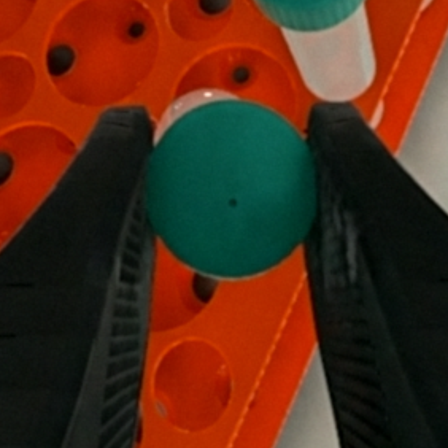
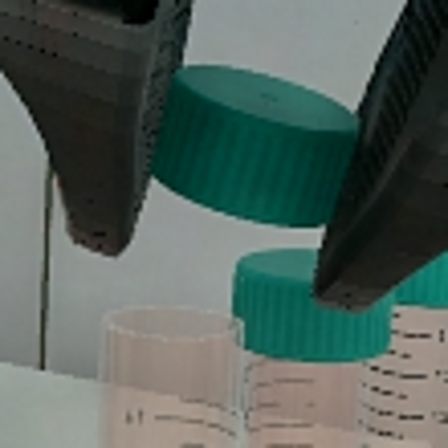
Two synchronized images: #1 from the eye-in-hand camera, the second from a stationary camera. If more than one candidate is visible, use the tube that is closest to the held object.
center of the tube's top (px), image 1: [205, 140]
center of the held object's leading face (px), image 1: [230, 192]
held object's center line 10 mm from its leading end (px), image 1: [231, 185]
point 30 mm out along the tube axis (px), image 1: [151, 82]
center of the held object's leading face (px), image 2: [242, 189]
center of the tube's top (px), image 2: [173, 321]
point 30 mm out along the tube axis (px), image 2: [183, 61]
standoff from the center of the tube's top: 18 mm
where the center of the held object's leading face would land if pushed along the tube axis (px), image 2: [234, 349]
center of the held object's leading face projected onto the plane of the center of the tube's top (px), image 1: [255, 215]

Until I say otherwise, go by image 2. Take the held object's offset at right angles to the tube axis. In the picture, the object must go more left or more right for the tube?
More left

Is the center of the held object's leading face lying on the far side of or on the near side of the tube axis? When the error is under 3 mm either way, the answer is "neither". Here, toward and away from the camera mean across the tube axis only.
near side

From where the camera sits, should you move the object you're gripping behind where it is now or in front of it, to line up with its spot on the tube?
Behind

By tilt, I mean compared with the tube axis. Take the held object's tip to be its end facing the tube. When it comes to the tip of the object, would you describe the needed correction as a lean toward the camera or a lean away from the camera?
Toward
